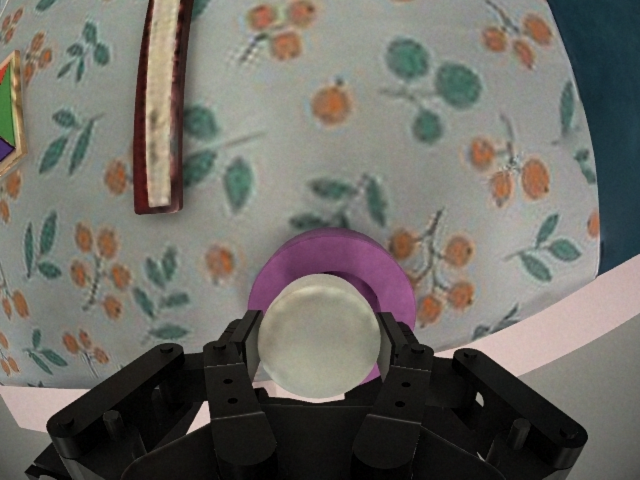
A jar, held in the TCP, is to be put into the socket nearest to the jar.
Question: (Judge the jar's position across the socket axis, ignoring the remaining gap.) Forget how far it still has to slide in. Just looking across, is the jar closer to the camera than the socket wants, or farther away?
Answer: closer
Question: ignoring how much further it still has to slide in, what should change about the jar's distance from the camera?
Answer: make it farther
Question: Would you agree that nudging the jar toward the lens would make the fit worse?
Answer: Yes
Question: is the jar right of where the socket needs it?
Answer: no
